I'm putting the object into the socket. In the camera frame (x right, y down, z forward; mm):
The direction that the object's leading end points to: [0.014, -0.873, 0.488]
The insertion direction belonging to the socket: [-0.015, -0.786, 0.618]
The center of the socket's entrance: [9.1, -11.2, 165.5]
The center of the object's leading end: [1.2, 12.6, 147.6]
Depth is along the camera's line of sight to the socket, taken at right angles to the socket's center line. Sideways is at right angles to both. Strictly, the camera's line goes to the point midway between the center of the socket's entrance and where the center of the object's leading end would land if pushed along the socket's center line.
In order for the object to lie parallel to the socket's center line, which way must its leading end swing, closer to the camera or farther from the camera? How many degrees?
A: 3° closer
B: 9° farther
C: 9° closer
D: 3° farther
B
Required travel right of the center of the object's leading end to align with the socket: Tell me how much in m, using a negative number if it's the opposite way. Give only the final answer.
0.0083
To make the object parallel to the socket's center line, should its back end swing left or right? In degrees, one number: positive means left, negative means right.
-2
